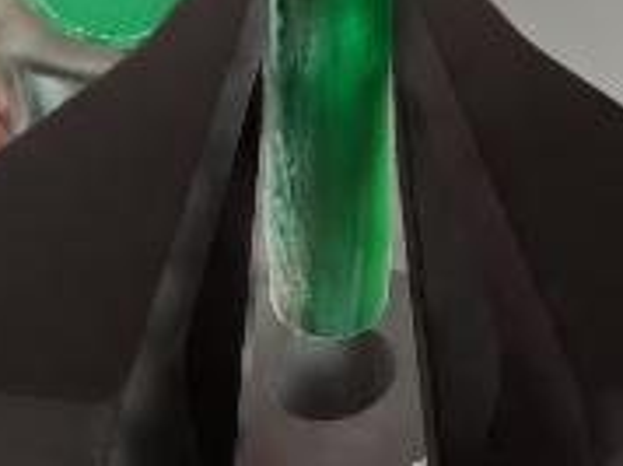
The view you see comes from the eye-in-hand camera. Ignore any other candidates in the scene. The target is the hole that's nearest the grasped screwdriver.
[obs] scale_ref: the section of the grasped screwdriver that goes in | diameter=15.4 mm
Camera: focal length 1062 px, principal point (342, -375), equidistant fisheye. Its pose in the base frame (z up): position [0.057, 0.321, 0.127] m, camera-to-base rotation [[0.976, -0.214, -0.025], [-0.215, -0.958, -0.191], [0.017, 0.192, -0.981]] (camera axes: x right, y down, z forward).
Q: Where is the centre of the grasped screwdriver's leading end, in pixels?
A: (329, 316)

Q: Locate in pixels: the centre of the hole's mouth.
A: (331, 371)

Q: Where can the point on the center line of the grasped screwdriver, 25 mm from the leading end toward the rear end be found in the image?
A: (330, 183)

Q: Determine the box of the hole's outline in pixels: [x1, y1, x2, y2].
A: [267, 324, 396, 421]

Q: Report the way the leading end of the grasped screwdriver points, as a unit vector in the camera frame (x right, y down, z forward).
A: [-0.01, 0.98, 0.19]

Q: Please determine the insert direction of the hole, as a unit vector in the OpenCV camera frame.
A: [0.21, 0.96, 0.19]

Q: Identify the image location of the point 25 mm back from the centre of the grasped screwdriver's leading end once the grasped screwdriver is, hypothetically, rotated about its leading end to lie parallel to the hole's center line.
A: (283, 187)

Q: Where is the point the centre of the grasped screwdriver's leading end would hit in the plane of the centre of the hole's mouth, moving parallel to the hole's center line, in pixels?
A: (348, 368)

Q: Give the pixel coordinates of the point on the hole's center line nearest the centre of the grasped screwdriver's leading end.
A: (311, 319)

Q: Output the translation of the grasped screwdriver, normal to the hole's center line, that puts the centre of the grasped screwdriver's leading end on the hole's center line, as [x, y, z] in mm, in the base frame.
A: [-2.4, 0.0, 0.1]

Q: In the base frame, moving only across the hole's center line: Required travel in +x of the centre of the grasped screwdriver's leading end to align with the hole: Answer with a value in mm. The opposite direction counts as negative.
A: -2.4

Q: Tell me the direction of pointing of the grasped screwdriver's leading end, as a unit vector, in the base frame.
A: [-0.23, -0.97, 0.00]

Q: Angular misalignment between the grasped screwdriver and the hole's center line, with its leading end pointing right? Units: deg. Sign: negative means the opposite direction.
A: -13

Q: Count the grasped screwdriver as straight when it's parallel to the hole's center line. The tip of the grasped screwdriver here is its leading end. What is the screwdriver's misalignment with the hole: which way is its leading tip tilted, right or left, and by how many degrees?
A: Left, 13 degrees
